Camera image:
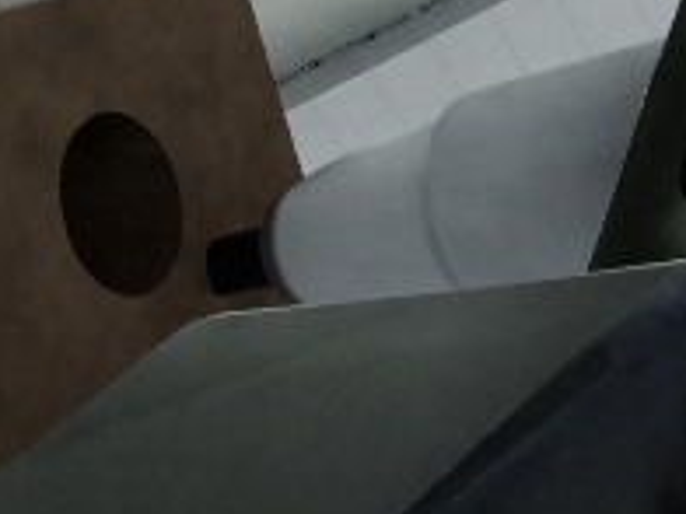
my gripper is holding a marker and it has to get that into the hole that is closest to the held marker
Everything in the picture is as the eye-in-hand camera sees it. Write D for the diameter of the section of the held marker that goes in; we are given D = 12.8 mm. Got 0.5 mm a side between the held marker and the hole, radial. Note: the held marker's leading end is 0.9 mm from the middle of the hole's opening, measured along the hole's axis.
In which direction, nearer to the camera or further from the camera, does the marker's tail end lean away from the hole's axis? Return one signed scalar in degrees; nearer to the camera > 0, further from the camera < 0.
6.3
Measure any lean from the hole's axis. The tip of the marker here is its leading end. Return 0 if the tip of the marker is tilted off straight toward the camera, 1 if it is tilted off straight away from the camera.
1
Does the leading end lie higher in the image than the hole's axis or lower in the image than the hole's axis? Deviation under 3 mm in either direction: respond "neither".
lower
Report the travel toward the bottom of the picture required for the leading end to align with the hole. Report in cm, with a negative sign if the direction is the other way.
-0.64
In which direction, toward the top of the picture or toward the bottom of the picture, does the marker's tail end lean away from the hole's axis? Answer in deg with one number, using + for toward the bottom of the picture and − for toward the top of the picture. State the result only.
0.0
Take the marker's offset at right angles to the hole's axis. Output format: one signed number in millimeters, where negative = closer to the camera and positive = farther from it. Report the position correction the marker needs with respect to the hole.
-7.5
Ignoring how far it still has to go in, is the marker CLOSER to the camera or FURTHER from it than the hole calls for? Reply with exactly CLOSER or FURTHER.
FURTHER
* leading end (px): (211, 269)
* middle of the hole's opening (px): (123, 203)
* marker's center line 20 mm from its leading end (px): (415, 222)
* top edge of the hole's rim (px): (104, 112)
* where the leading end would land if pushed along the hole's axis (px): (201, 271)
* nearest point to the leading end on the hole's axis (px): (133, 200)
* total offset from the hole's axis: 0.99 cm
